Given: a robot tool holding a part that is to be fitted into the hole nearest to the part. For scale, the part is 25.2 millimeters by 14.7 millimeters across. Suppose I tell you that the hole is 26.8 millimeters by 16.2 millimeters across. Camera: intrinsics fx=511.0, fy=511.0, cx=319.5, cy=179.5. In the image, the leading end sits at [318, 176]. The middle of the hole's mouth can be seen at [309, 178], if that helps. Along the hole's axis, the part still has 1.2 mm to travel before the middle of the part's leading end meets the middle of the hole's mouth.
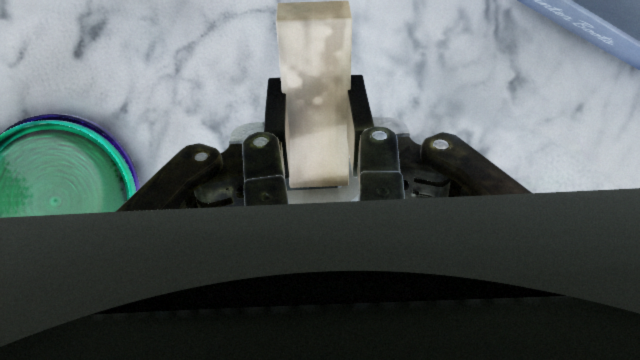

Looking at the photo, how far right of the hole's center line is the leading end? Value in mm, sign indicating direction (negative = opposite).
4.0
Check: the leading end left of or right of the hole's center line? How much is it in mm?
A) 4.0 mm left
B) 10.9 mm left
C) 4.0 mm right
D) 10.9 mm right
C
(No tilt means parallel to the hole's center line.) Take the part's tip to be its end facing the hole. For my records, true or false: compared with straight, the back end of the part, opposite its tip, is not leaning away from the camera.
True
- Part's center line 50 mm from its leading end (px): [315, 75]
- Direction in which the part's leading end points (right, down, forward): [0.02, 0.74, 0.67]
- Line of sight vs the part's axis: 48 degrees
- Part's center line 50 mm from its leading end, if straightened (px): [315, 70]
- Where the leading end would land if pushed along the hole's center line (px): [318, 178]
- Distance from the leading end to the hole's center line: 4.1 mm
